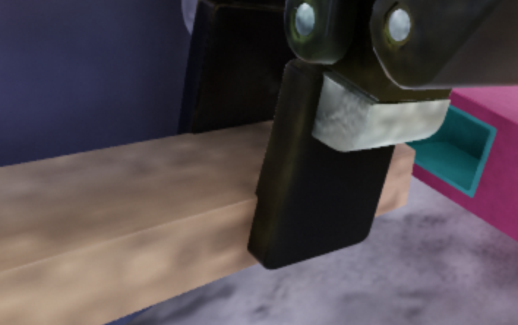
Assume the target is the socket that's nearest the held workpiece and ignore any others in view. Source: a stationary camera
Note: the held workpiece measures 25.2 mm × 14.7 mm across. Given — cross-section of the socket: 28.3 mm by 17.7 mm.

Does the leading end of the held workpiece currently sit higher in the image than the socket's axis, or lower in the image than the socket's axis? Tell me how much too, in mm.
1.8 mm lower

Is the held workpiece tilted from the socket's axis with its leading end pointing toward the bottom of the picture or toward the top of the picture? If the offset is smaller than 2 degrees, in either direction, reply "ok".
up

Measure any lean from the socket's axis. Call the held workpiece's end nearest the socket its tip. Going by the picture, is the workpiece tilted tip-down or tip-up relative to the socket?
tip-up

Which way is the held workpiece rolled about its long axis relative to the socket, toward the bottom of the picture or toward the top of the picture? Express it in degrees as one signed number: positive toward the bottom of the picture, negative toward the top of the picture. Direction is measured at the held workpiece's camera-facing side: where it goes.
1

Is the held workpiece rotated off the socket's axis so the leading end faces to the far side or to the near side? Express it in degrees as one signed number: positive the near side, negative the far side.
10

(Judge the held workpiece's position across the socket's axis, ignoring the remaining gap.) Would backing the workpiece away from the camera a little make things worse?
Yes

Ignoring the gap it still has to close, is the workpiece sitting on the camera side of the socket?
No
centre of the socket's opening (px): (439, 138)
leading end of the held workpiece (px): (377, 153)
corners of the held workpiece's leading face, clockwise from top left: (348, 103), (417, 150), (407, 205), (342, 155)
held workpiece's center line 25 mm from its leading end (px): (268, 183)
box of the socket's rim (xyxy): [394, 88, 490, 191]
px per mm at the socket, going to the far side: 2.9
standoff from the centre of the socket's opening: 20.7 mm
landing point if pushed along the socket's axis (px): (435, 145)
